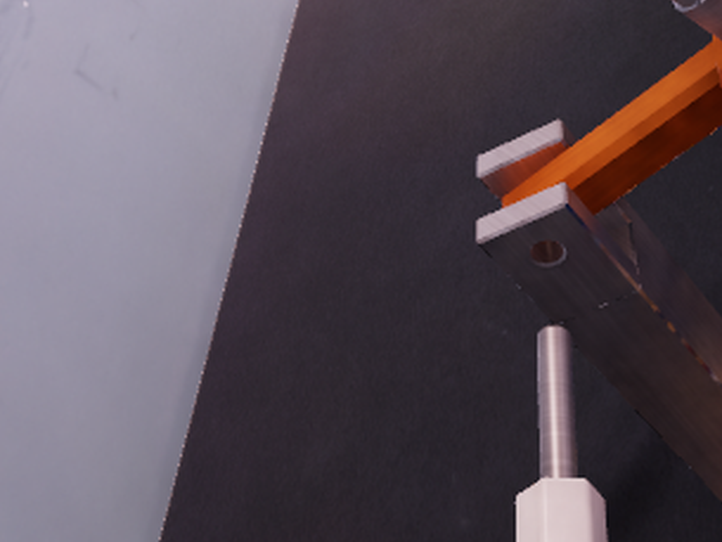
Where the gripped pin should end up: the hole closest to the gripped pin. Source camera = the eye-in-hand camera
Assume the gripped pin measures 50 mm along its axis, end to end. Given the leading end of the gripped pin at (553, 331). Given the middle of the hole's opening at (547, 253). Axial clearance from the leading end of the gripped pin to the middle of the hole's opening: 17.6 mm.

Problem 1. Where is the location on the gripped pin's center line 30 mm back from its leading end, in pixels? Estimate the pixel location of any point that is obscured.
(560, 507)
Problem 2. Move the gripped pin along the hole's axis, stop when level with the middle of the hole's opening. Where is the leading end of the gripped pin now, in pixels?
(549, 251)
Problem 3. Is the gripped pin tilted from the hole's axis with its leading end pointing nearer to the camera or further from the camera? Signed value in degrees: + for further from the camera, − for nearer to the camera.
-5
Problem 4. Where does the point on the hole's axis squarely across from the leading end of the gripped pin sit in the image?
(550, 333)
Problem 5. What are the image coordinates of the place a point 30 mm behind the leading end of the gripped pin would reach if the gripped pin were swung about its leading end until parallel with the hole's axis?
(561, 498)
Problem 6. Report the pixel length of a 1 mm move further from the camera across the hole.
3.5
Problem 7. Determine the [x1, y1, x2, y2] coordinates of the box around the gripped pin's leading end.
[536, 322, 570, 340]
